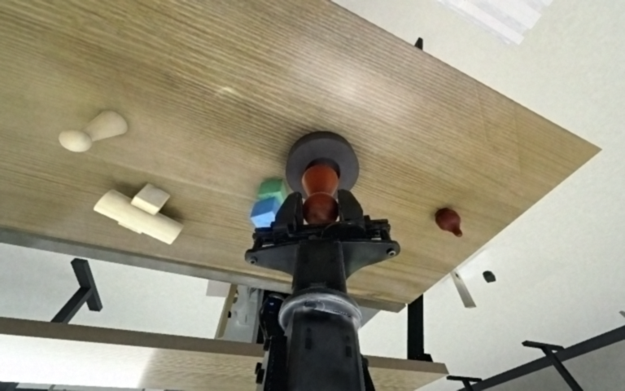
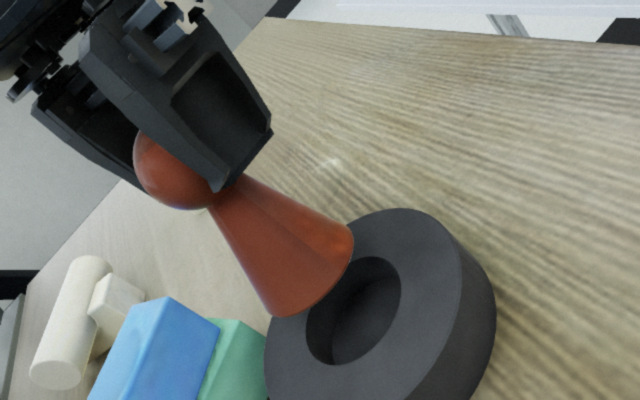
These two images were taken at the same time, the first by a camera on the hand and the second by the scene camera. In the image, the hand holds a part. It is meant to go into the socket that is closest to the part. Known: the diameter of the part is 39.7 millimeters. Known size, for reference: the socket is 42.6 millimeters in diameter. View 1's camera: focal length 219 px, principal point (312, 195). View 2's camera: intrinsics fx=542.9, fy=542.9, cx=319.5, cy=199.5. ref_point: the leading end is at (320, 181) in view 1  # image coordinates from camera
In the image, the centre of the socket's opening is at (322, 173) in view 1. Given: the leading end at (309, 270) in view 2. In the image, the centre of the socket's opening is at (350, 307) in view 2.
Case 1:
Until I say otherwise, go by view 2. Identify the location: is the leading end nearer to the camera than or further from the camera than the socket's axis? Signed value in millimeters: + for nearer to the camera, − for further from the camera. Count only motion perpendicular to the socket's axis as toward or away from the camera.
-4.9
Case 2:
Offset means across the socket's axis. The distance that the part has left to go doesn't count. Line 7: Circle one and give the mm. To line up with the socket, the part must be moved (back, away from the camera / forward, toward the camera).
Forward, toward the camera, 4.9 mm
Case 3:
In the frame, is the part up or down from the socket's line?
It's up from the line in the frame.
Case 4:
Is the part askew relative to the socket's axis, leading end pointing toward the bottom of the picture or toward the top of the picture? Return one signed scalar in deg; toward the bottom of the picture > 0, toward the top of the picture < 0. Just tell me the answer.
+5
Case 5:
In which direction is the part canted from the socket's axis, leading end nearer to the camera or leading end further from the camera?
nearer
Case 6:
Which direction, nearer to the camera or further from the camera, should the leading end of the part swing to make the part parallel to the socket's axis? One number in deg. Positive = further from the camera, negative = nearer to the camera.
+5
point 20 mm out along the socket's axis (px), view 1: (323, 183)
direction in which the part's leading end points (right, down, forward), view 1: [0.02, -0.51, 0.86]
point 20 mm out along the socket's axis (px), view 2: (314, 279)
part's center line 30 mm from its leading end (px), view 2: (249, 214)
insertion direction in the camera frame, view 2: [0.64, 0.58, 0.50]
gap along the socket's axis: 20.5 mm
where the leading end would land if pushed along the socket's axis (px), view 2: (346, 299)
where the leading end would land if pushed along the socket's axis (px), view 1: (318, 171)
